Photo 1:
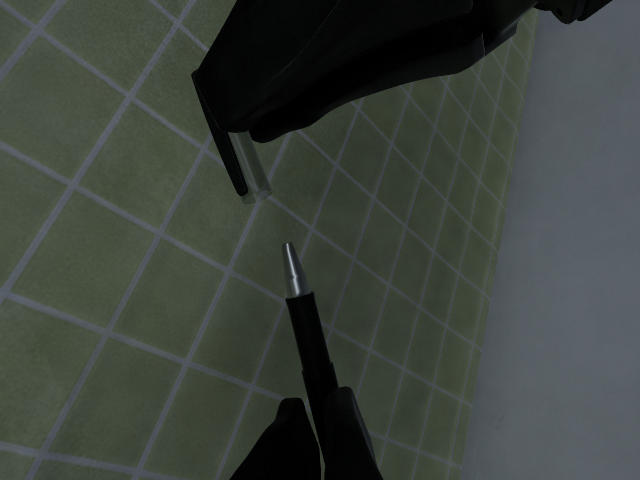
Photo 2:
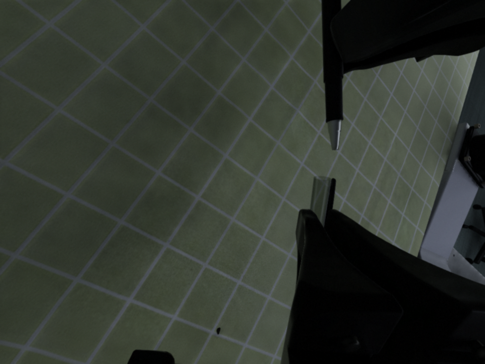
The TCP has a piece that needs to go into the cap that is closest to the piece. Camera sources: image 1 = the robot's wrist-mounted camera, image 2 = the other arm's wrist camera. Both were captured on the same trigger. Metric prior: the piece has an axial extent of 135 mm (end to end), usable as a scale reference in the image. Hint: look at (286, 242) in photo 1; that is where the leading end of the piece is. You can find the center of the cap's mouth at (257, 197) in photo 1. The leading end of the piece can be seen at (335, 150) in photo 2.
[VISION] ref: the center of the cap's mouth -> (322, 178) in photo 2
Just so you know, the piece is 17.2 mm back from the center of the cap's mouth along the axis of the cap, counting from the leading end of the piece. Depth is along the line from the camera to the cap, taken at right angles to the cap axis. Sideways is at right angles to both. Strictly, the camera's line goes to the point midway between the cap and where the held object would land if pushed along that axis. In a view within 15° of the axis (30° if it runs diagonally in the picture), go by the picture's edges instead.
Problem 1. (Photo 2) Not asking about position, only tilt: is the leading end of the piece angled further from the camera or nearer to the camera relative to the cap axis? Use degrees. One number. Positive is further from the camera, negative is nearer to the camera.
-9
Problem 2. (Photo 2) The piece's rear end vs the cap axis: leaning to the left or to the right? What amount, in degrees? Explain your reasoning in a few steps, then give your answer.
Leading end at (335, 150)
50 mm back along its center line: (332, 53)
If it were straight, that would be at (352, 42)
The difference has a component of 18.6 px to the left
At about 2.3 px/mm, that's 18.6 / 2.3 = 8.1 mm
Its rear end leans asin(8.1 / 50) = 9° that way, so its leading end points to the right
So: Left, 9 degrees
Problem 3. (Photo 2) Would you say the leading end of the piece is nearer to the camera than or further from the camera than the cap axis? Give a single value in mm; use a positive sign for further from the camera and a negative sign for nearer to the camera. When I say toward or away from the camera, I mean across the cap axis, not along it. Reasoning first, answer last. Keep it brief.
Photo 2: leading end at (335, 150), cap at (322, 178)
Photo 1: leading end at (286, 242), cap at (257, 197)
Let g be the gap along the axis, d the offset away from photo 2's camera, and s the offset to the right in photo 2
s ≈ 4.5 mm
In photo 2 it looks 15.9 mm out along the axis: 0.97 g + 0.24 d = 15.9
In photo 1 it looks 2.9 mm across the axis (right is positive): -1.0 d - 0.09 s = 2.9
Solving: g = 17.2 mm, d = -3.3 mm
So: -3.3
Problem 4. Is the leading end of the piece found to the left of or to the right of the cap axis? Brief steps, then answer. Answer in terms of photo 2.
Leading end at (335, 150), cap at (322, 178)
Gap along the axis ≈ 17.2 mm
Pushed straight in, it lands at (330, 180)
Its miss has a component of 8.4 px to the right
Scale that way ≈ 1.88 px/mm
Offset = 8.4 / 1.88 = 4.5 mm
So: Right
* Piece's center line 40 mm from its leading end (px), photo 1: (319, 378)
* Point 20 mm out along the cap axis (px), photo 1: (281, 258)
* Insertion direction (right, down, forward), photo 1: [-0.37, -0.91, 0.16]
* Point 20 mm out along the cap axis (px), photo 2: (327, 144)
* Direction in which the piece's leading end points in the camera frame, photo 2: [0.07, 0.99, 0.08]
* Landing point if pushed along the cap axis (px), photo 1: (265, 189)
